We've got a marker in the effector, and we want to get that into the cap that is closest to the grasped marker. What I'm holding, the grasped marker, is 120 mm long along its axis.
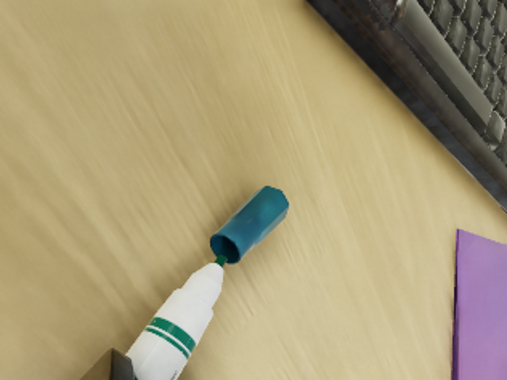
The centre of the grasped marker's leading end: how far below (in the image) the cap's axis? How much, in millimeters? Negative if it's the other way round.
1.8
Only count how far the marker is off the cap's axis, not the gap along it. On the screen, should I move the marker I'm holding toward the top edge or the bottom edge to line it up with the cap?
top
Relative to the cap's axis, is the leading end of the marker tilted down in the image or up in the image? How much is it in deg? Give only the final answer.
Up, 10°
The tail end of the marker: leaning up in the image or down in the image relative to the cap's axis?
Down
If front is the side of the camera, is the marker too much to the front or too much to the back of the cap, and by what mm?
Too much to the front, 2.2 mm.
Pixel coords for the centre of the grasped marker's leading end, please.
[224, 256]
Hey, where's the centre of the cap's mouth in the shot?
[224, 249]
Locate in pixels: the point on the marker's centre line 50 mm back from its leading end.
[151, 366]
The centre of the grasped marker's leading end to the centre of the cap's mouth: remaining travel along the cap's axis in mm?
3.6 mm
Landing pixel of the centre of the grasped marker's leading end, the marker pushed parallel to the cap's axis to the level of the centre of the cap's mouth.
[230, 250]
